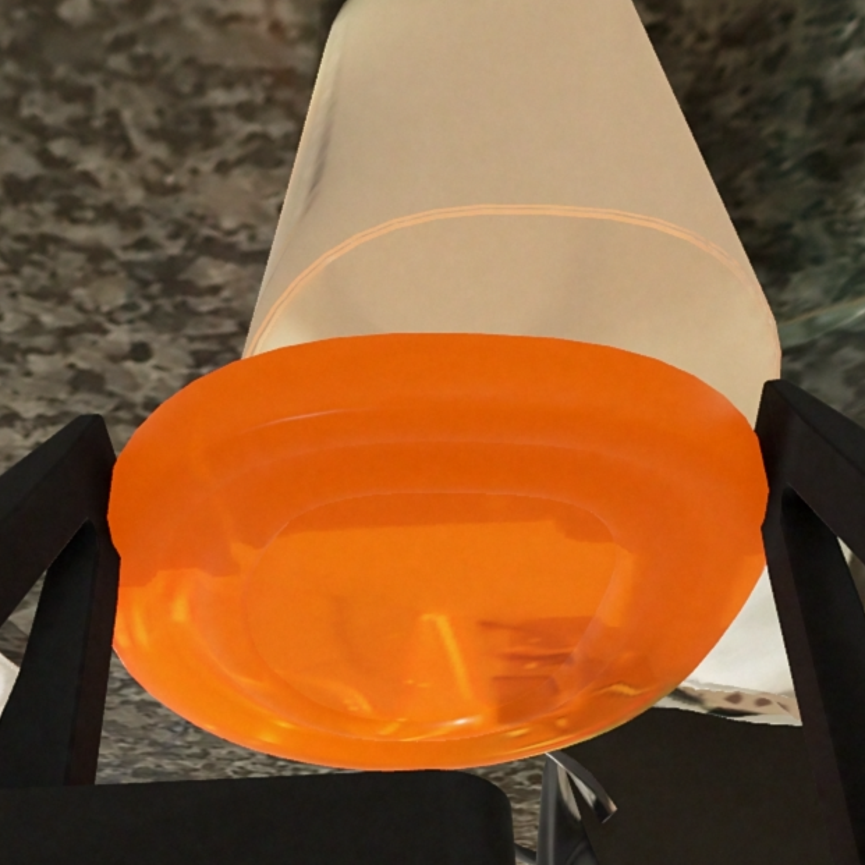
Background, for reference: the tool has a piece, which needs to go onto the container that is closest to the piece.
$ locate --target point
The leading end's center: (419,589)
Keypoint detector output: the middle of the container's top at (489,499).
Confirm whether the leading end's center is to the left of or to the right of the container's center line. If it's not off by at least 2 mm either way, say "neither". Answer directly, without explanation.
Left

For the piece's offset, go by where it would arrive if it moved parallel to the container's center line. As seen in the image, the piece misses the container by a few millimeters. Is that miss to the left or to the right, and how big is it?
To the left, 13 mm

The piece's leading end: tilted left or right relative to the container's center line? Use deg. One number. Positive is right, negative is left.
+1

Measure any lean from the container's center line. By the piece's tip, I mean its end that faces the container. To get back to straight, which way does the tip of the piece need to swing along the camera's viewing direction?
Away from the camera

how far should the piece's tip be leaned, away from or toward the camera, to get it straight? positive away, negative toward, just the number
+9°

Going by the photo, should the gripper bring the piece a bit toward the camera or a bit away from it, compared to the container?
A bit toward the camera, 1 mm.

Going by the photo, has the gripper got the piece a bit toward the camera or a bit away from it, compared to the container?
A bit away from the camera, 1 mm.

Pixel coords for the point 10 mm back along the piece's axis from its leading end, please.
(420,644)

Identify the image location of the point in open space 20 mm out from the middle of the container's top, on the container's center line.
(497,592)

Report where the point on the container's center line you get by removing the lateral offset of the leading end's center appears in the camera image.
(496,581)

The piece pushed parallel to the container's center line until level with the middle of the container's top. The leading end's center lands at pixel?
(416,506)

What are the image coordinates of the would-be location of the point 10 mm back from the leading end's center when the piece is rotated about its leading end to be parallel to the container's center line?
(420,639)

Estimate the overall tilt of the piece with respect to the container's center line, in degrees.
9
